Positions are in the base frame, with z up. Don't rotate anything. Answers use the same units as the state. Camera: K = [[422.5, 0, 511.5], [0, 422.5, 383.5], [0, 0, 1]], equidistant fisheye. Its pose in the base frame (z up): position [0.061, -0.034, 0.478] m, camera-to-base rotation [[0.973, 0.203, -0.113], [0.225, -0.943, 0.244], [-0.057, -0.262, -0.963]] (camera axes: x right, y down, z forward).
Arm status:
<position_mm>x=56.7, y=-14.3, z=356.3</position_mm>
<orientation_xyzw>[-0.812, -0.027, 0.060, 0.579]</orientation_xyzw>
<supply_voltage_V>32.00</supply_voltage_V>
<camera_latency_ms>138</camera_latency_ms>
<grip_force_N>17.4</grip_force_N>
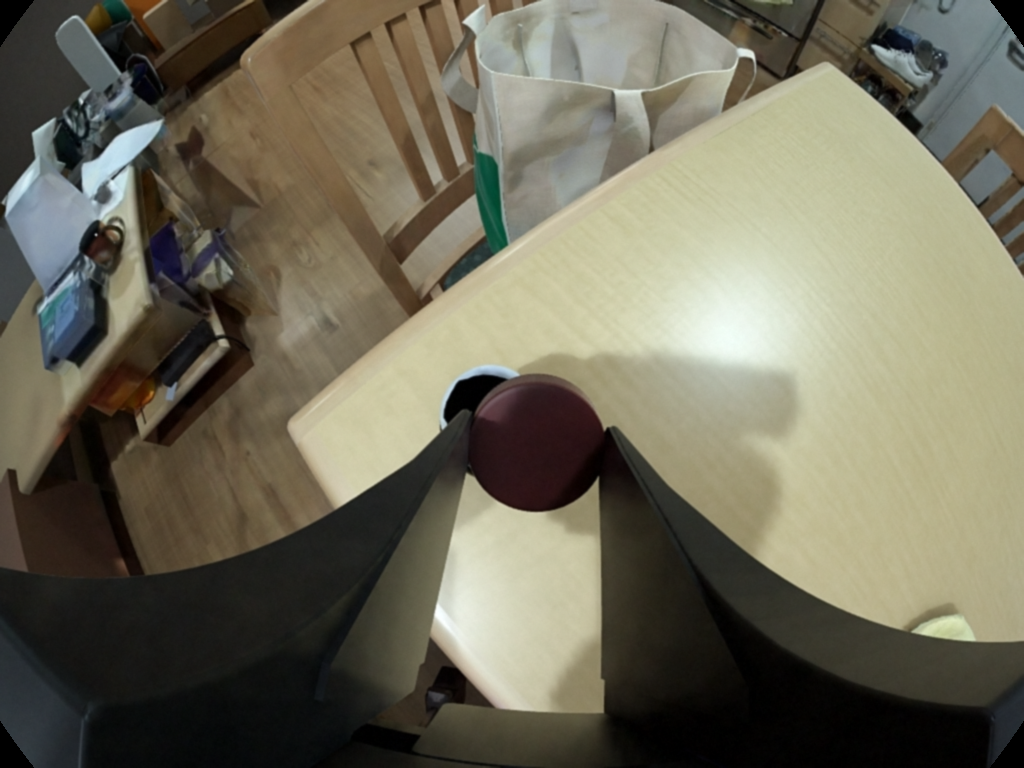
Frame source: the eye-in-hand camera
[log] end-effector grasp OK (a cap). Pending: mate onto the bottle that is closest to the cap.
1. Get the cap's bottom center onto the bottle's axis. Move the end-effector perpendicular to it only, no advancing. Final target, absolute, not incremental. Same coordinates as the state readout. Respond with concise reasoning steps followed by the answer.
Now at x=56.7, y=-14.3, z=356.3
Move by x=-18.9, y=7.6, z=0.0
x: 56.7 - 18.9 = 37.8
y: -14.3 + 7.6 = -6.7
z: 356.3 + 0.0 = 356.3
Final answer: x=37.8, y=-6.7, z=356.3
